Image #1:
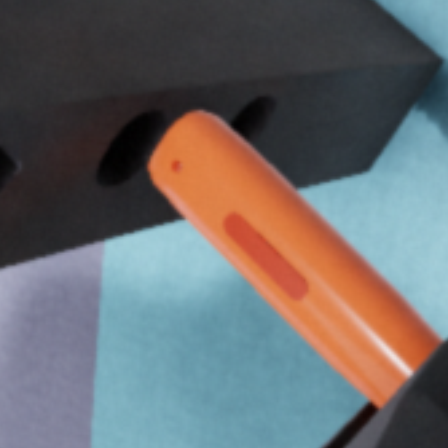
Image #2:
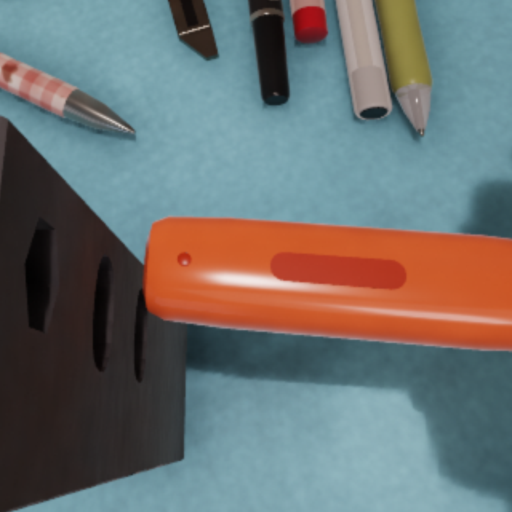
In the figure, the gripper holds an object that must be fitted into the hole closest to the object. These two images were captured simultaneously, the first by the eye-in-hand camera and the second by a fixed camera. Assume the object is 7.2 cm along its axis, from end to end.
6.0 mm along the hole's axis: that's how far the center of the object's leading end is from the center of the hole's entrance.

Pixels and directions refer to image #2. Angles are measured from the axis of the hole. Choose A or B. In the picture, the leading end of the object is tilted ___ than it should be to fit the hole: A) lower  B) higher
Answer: B
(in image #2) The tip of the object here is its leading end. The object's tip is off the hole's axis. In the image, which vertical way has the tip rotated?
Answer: Up
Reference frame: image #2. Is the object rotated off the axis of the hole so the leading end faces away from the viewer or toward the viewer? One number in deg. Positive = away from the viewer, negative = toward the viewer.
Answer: -3
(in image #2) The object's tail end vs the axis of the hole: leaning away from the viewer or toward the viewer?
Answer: away
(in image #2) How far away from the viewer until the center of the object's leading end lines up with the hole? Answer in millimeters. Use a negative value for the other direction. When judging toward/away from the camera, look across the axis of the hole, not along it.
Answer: -1.7
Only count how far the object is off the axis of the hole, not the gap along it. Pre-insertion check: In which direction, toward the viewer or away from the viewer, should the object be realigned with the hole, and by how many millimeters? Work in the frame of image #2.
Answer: Toward the viewer, 1.7 mm
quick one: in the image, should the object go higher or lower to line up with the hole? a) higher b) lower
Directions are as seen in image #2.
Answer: b
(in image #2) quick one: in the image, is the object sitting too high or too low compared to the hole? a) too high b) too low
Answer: a
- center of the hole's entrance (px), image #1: (132, 149)
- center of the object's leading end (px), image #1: (174, 138)
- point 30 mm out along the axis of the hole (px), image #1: (246, 266)
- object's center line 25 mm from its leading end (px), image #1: (276, 240)
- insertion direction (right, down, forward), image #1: [-0.68, -0.69, 0.25]
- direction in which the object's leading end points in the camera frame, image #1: [-0.70, -0.69, 0.18]
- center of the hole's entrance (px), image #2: (104, 312)
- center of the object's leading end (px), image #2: (146, 266)
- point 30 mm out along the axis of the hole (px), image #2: (313, 321)
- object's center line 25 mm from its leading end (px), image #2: (317, 279)
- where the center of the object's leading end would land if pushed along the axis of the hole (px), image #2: (107, 264)
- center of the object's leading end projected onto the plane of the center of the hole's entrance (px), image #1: (152, 116)
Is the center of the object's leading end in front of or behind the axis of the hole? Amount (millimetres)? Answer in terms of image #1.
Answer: 3.4 mm in front
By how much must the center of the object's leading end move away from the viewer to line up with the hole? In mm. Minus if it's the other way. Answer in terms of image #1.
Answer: 3.4
